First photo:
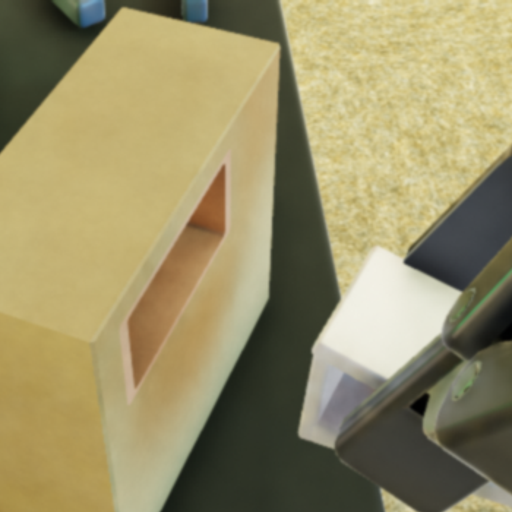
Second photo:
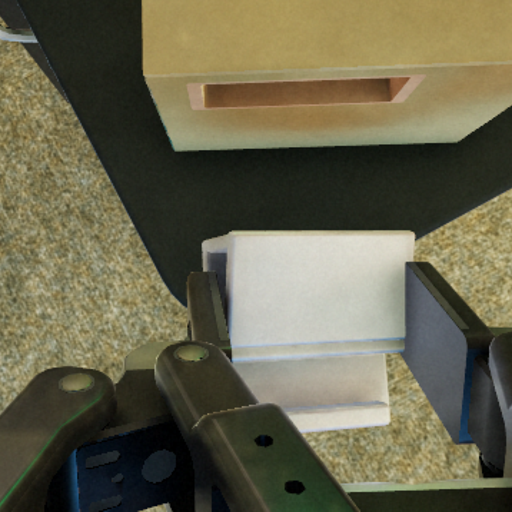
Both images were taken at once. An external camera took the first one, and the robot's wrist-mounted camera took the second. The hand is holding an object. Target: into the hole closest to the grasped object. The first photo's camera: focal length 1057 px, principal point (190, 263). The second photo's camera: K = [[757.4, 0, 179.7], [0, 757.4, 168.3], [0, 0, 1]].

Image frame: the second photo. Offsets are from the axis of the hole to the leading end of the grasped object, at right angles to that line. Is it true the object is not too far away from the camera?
No
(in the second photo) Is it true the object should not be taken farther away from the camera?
Yes
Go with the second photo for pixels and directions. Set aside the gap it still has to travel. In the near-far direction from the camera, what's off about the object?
It's too far from the camera.
